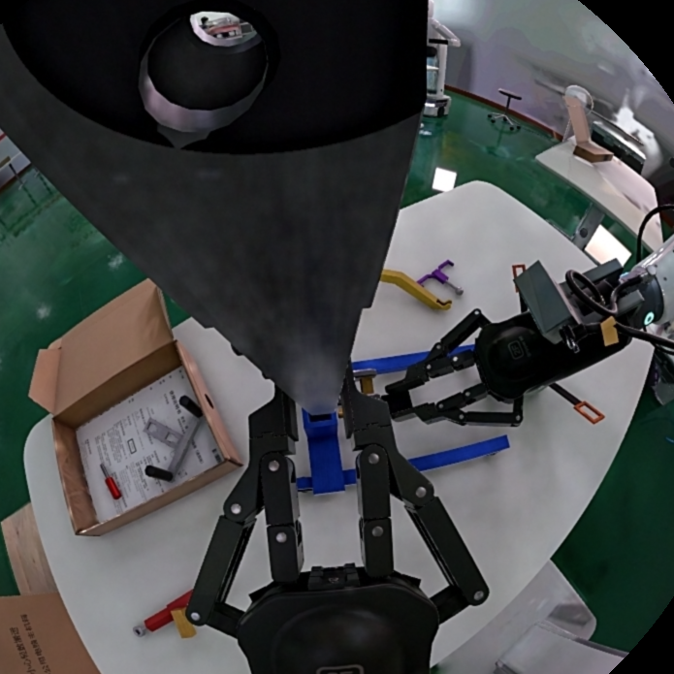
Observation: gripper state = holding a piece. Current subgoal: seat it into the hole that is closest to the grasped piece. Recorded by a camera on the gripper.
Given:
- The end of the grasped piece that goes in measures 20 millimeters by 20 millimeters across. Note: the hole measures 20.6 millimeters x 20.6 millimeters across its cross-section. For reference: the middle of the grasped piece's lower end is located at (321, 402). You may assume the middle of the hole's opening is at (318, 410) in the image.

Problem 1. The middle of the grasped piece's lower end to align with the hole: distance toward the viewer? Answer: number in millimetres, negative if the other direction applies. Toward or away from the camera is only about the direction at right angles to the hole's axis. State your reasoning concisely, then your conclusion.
Lower end at (321, 402), hole at (318, 410)
Gap along the axis ≈ 35.2 mm
Pushed straight in, it lands at (323, 415)
Its miss has a component of 5.0 px toward the viewer
Scale that way ≈ 1.0 px/mm
Offset = 5.0 / 1.0 = 5.0 mm
So: -5.0
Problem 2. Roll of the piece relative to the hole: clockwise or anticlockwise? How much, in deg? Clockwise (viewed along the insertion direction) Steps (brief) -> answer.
Across its lower end, its midline runs from (309, 403) to (333, 401)
Matched to the hole, that would run from (309, 404) to (333, 400)
So it's rolled about 1° clockwise
So: clockwise, 1 deg
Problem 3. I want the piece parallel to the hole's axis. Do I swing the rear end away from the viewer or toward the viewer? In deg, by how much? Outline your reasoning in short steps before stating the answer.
If it were straight, the piece would be seen about 20° from end-on
It's seen about 6° from end-on
Its rear end leans 20 - 6 = 14° toward the viewer, so its lower end points away from the viewer
So: away, 14 deg
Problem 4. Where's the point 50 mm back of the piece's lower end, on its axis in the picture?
(319, 395)
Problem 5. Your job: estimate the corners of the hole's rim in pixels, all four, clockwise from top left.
(306, 401), (328, 398), (331, 419), (308, 422)
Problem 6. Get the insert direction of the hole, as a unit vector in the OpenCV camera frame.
[0.09, 0.49, 0.87]
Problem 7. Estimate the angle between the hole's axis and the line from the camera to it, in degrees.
18 deg
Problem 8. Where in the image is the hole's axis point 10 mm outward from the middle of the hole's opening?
(318, 407)
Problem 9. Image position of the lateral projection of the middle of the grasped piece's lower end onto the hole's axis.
(316, 397)
